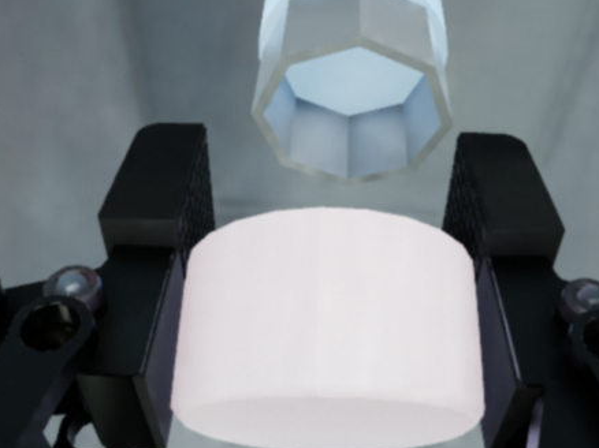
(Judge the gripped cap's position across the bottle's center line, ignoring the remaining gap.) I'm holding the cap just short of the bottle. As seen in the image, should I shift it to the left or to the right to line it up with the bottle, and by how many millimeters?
To the right, 2 mm
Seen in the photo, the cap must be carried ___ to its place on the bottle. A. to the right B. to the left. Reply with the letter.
A
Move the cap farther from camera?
No
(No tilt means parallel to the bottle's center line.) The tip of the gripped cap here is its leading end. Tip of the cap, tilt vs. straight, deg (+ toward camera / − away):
9°
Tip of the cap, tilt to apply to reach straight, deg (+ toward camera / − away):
-9°
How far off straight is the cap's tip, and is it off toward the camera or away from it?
9°, toward the camera
